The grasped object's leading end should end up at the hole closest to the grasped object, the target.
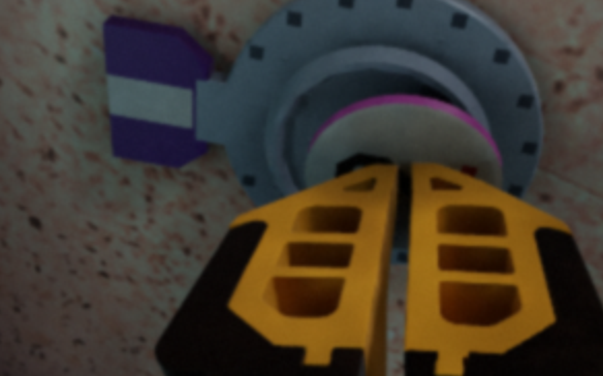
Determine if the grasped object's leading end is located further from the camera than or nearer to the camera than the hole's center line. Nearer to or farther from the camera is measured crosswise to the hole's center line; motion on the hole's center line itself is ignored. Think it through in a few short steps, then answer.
Leading end at (403, 172), hole at (374, 162)
Gap along the axis ≈ 6.8 mm
Pushed straight in, it lands at (405, 155)
Its miss has a component of 11.1 px nearer to the camera
Scale that way ≈ 3.95 px/mm
Offset = 11.1 / 3.95 = 2.8 mm
Answer: nearer

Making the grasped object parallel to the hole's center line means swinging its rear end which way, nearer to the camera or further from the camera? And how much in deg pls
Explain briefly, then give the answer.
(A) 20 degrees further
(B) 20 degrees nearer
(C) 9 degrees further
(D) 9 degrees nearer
Leading end at (403, 172)
10 mm back along its center line: (400, 207)
If it were straight, that would be at (399, 200)
The difference has a component of 6.5 px further from the camera
At about 4.15 px/mm, that's 6.5 / 4.15 = 1.6 mm
Its rear end leans asin(1.6 / 10) = 9° that way, so its leading end points nearer to the camera
Answer: D
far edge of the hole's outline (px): (364, 238)
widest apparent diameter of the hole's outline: 196 px
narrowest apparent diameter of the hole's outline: 164 px
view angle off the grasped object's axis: 42 degrees
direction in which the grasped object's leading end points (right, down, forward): [0.10, -0.72, 0.69]
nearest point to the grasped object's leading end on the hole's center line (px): (371, 179)
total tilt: 9 degrees
